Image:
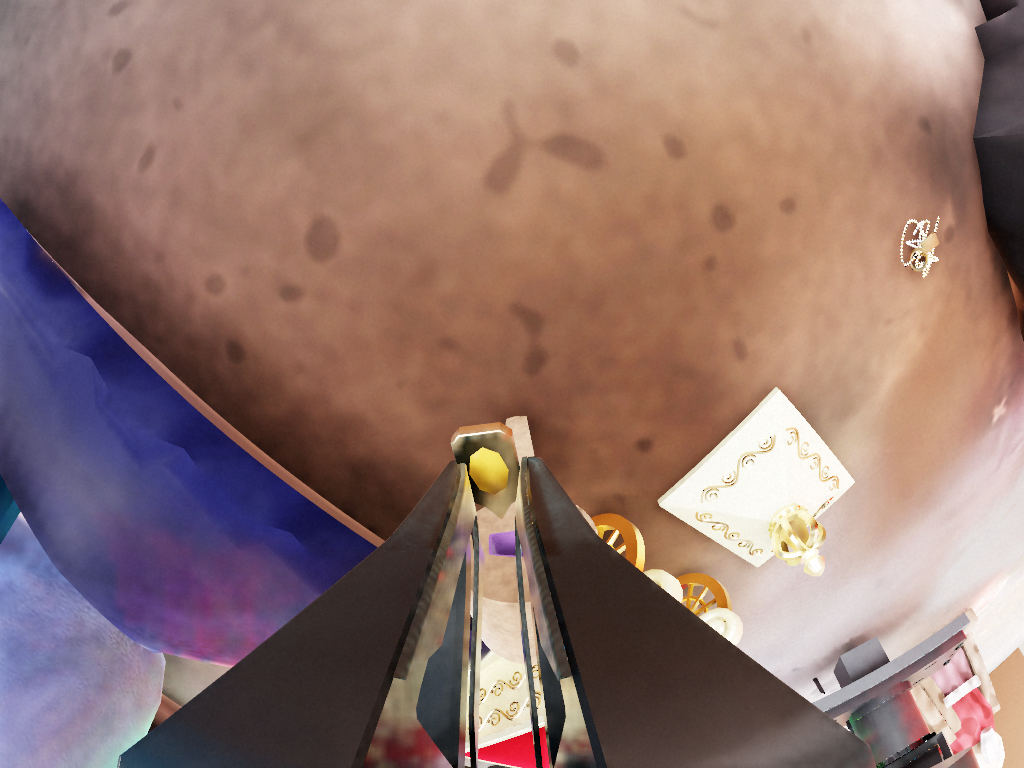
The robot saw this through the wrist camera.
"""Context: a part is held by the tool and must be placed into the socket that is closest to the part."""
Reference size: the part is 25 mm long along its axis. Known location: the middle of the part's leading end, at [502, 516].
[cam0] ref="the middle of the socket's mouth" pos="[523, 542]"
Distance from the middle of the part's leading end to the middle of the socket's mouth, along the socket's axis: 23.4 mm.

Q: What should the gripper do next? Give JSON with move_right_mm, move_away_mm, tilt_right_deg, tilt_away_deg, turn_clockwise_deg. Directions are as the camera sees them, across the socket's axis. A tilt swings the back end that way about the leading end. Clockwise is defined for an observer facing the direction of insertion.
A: {"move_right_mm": 3.5, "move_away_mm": 12.3, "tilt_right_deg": 0, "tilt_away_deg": 3, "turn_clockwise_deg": 0}
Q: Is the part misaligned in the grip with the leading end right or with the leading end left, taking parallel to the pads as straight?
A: Right
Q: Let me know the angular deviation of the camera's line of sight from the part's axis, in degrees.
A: 43.3°
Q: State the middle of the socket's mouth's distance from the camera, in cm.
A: 13.0 cm
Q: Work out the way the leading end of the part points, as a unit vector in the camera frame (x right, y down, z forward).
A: [0.16, 0.84, 0.51]
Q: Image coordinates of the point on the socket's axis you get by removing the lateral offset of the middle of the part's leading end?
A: [509, 479]
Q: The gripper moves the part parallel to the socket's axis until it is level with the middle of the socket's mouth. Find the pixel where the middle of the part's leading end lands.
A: [518, 579]
